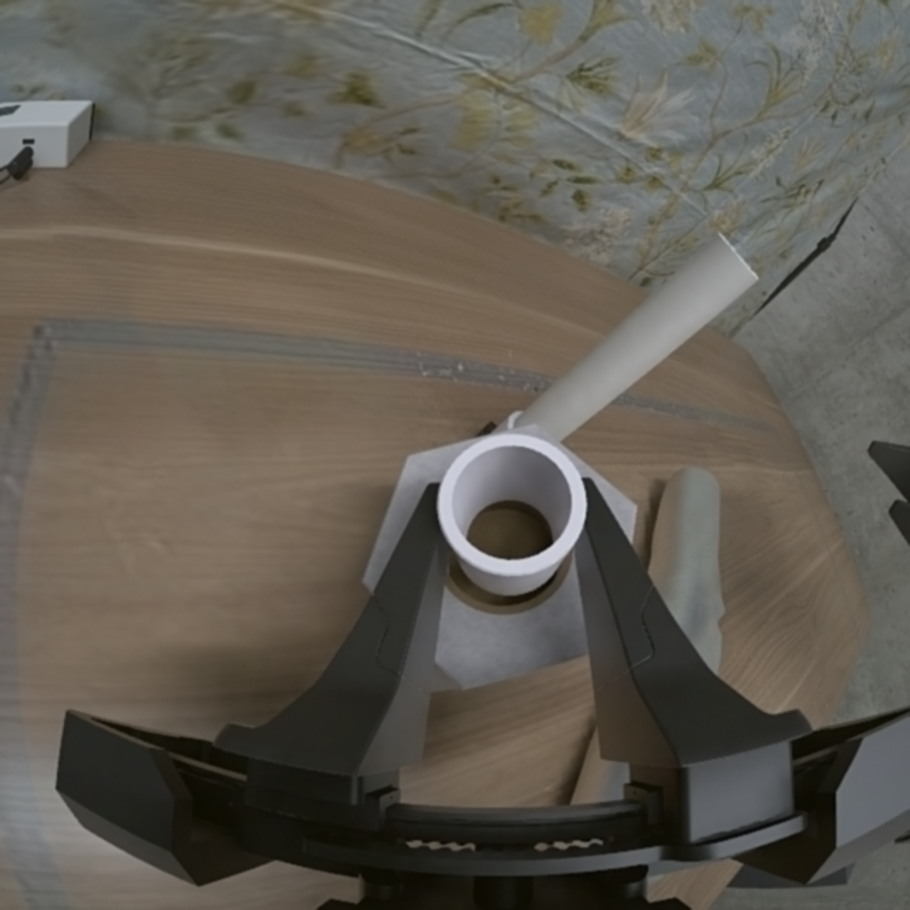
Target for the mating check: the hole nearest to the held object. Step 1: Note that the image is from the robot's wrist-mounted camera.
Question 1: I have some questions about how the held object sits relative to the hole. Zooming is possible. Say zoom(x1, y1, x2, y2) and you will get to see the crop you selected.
zoom(390, 410, 630, 650)
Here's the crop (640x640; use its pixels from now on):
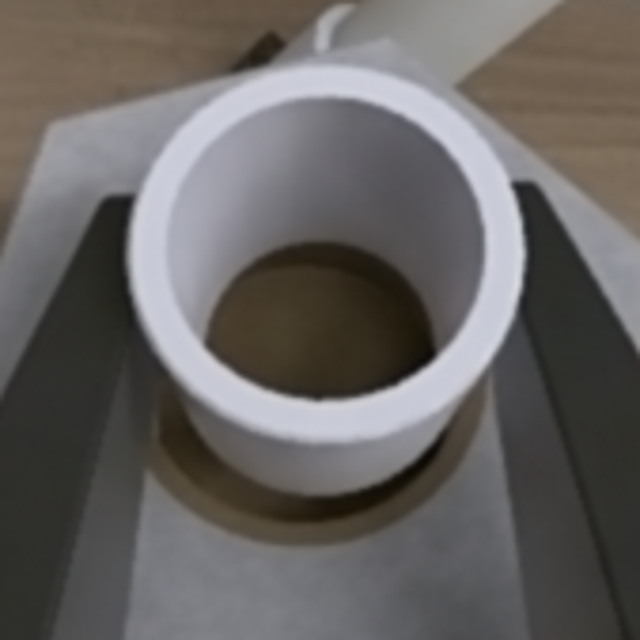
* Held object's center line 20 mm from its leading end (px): [322, 306]
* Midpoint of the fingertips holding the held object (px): [304, 215]

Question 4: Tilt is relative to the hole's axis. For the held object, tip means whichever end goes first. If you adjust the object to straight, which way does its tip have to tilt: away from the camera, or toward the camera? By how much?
Toward the camera, 4 degrees

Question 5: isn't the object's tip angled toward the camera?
no
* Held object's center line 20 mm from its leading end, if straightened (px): [322, 293]
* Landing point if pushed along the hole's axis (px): [319, 358]
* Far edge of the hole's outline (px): [308, 211]
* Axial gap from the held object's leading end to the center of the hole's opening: 3 mm
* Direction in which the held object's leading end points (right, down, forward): [0.10, 0.40, 0.91]
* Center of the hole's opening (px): [303, 361]
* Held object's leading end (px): [319, 351]

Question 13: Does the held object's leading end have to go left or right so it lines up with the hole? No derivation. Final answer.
Left

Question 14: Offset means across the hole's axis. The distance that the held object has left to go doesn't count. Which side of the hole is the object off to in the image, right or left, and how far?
Right, 2 mm
